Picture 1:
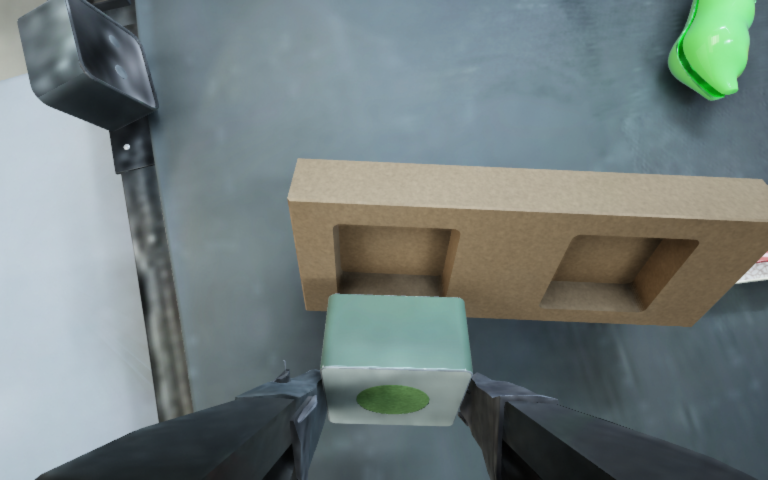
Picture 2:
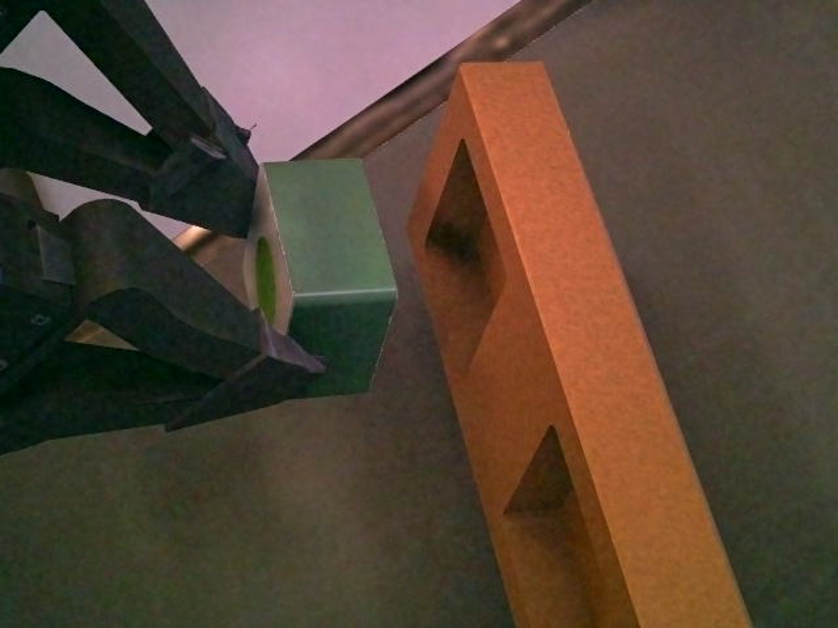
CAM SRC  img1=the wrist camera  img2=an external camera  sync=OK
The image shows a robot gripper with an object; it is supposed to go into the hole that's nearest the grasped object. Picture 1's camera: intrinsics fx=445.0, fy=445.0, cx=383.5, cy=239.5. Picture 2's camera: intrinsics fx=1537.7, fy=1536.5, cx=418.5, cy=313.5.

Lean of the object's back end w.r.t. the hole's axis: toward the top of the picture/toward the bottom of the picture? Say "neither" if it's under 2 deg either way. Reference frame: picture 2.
neither

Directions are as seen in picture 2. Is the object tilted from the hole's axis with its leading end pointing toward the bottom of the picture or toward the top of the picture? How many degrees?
Up, 1 deg

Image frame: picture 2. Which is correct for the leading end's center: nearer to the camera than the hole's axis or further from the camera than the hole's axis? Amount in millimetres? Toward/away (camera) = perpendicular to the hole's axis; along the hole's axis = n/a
Further, 2.6 mm

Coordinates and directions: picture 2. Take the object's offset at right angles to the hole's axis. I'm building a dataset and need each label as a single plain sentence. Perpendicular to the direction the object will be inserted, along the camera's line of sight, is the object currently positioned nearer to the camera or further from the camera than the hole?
It is positioned further from the camera.

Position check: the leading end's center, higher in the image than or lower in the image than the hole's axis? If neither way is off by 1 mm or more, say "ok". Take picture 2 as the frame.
Lower

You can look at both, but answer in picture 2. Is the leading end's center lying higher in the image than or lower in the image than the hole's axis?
Lower

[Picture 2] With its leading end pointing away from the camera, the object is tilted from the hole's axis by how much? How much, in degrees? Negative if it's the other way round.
-1
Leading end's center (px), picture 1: (393, 330)
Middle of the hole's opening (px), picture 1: (393, 267)
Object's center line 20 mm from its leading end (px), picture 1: (393, 395)
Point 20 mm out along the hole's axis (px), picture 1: (392, 319)
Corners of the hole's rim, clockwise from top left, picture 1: (332, 223), (461, 229), (444, 304), (337, 299)
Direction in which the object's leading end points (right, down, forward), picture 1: [0.02, -0.74, 0.67]
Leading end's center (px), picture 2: (364, 276)
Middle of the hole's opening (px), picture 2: (462, 260)
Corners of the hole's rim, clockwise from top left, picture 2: (462, 133), (507, 277), (462, 383), (423, 245)
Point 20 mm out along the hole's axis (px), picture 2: (373, 264)
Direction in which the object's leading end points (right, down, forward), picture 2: [0.95, -0.07, 0.29]
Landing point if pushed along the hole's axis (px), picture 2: (458, 272)
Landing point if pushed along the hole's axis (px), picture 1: (394, 274)
